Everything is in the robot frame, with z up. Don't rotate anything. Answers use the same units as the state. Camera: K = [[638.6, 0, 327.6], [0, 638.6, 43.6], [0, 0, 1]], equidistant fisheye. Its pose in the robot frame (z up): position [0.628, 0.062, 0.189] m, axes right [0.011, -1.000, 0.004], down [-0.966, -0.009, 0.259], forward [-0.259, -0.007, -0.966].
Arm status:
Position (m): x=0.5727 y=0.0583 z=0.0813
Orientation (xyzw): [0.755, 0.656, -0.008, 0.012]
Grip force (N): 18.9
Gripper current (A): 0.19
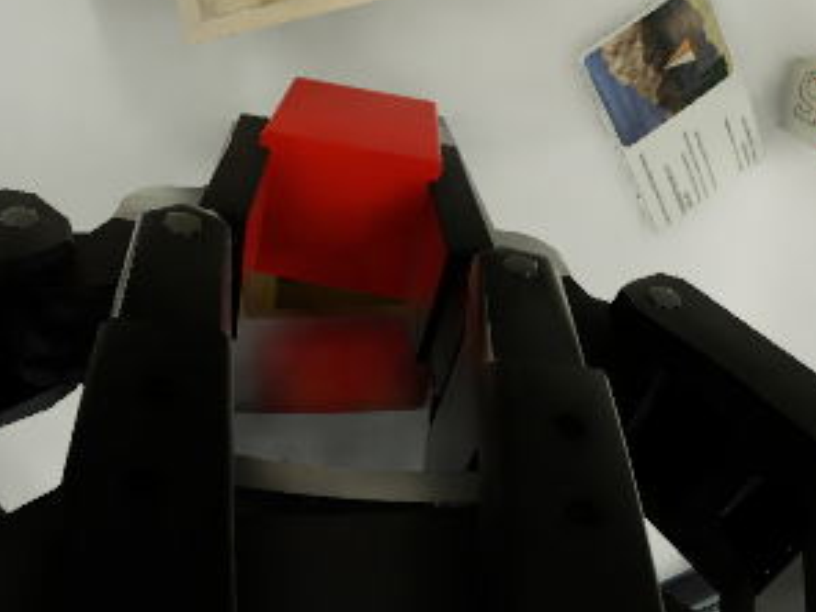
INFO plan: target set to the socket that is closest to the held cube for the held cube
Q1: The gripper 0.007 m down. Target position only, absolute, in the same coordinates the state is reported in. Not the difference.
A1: x=0.5727 y=0.0583 z=0.0743
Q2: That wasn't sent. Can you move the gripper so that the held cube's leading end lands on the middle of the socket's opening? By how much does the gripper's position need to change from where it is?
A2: x=-0.0053 y=-0.0011 z=-0.0022
